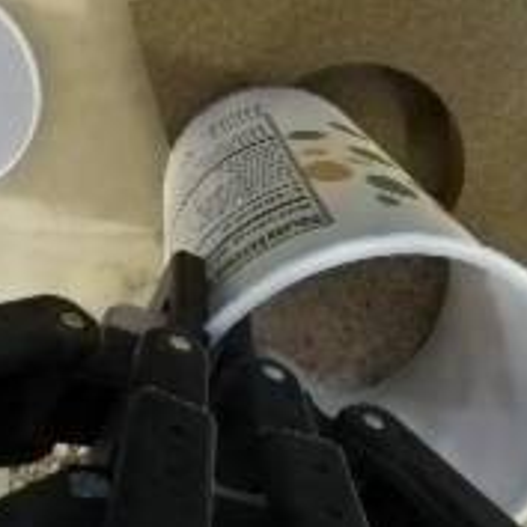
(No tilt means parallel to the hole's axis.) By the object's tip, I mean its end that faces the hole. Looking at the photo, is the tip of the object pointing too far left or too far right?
It's pointing too far left.
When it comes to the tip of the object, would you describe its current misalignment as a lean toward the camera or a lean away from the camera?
Away
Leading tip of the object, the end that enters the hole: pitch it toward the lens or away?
Toward the lens
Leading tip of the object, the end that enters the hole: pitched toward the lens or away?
Away
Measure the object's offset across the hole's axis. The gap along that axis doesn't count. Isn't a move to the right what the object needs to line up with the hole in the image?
Yes
